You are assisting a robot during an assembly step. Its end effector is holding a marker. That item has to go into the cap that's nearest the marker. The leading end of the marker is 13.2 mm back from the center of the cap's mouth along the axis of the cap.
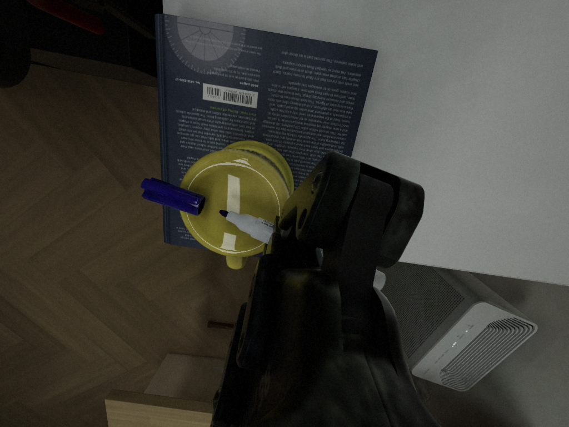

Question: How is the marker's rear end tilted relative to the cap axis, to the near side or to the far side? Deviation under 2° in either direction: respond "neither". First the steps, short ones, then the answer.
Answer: If it were straight, the marker would be seen about 81° from end-on
It's seen about 70° from end-on
Its rear end leans 81 - 70 = 11° to the near side, so its leading end points to the far side
So: near side

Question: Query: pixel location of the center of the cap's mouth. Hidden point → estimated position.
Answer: (201, 205)

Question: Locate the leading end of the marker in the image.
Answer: (219, 211)

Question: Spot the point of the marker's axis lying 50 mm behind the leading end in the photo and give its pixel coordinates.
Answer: (283, 239)

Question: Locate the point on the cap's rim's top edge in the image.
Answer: (204, 197)

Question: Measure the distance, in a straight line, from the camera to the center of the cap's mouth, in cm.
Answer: 16.8 cm

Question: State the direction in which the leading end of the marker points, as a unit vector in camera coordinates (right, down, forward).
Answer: [-0.92, -0.39, 0.08]

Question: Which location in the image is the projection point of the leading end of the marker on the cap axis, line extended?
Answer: (219, 211)

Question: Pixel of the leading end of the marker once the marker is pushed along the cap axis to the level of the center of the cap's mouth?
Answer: (201, 205)
